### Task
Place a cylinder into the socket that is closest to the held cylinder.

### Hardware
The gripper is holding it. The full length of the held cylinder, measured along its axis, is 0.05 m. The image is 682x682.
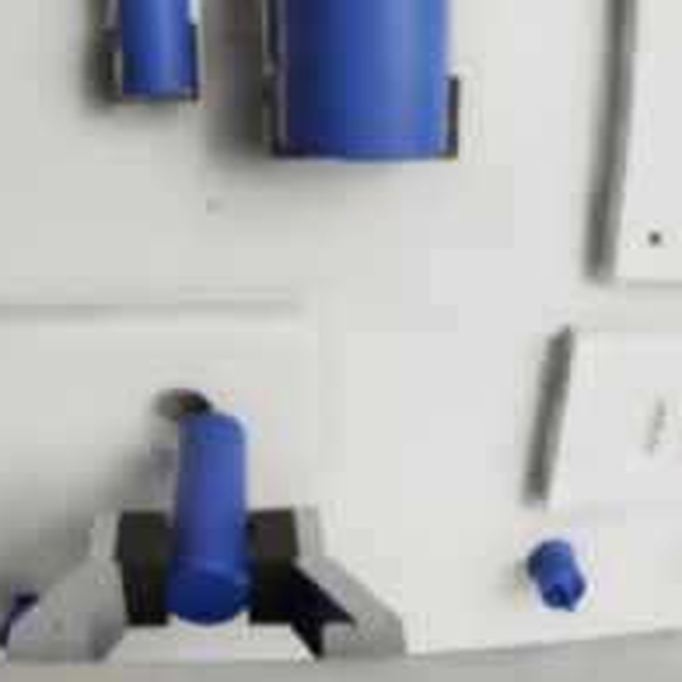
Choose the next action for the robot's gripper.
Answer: Tilt the cylinder's back end 6° to the near side, pivoting on its leading end. Move the cylinder 8 mm left. Then push it straight in.
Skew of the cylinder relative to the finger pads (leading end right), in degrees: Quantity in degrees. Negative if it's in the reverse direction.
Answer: 1
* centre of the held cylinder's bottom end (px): (211, 439)
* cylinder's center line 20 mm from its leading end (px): (209, 495)
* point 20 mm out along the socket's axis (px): (174, 466)
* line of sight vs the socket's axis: 29°
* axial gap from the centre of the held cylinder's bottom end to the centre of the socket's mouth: 7 mm
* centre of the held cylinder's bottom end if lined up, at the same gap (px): (178, 436)
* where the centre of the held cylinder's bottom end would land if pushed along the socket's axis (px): (212, 424)
